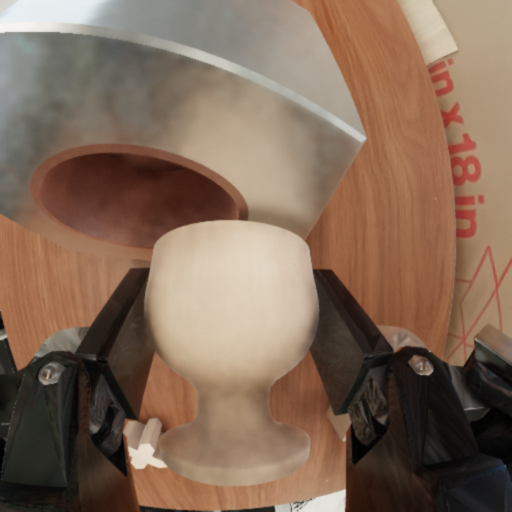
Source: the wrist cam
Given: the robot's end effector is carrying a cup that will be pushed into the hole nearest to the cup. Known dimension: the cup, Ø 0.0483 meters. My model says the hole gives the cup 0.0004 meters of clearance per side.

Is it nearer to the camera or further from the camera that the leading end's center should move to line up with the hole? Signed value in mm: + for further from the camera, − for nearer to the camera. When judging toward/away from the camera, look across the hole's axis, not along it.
-15.4
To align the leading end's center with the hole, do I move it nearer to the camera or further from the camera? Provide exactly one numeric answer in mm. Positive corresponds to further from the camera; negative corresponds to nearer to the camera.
-15.4
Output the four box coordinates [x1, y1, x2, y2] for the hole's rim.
[38, 152, 238, 247]
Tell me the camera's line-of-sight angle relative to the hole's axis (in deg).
67 degrees
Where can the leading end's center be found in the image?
(231,257)
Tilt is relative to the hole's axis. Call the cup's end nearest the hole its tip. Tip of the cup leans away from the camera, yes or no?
Yes
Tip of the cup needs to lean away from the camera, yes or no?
No
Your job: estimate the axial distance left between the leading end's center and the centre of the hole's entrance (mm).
4.4 mm
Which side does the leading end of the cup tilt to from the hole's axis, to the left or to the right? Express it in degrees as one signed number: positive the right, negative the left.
+1
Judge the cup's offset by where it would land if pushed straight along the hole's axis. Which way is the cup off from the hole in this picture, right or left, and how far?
Right, 26.3 mm
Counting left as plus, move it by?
26.3 mm
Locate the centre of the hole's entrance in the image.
(136,216)
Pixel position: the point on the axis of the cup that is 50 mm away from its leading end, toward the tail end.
(233,429)
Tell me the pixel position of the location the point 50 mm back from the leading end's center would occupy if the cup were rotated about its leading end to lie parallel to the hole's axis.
(233,423)
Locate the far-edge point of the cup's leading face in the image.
(220,278)
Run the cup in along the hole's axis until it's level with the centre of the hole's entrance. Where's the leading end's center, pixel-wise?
(231,243)
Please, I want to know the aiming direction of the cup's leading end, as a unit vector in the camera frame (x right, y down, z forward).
[-0.03, -0.93, 0.36]
